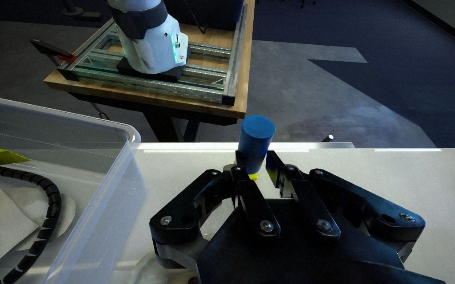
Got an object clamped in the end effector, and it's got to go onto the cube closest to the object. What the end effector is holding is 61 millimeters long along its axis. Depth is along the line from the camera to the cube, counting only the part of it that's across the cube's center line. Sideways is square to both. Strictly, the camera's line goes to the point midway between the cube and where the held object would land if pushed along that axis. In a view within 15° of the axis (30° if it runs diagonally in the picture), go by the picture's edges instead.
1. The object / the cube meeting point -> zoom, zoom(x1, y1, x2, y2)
zoom(200, 100, 300, 200)
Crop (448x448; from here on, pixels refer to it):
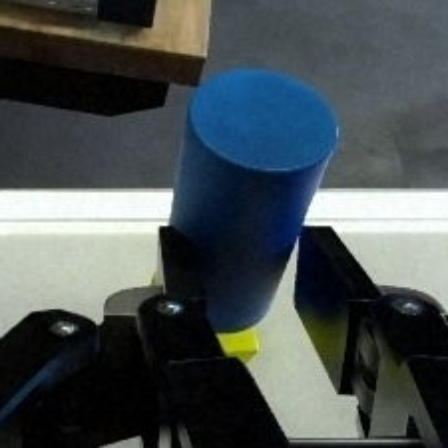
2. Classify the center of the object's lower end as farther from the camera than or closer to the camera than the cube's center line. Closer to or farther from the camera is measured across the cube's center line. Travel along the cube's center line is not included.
closer
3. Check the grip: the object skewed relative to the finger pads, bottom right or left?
left
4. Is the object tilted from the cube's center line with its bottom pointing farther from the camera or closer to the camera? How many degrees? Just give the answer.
7.9° closer
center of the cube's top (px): (205, 309)
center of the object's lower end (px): (216, 284)
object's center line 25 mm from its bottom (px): (233, 226)
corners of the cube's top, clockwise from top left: (153, 269), (241, 263), (260, 351), (166, 359)
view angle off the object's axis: 34.8°
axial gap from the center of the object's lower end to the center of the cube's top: 29 mm
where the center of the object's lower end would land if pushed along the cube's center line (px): (195, 322)
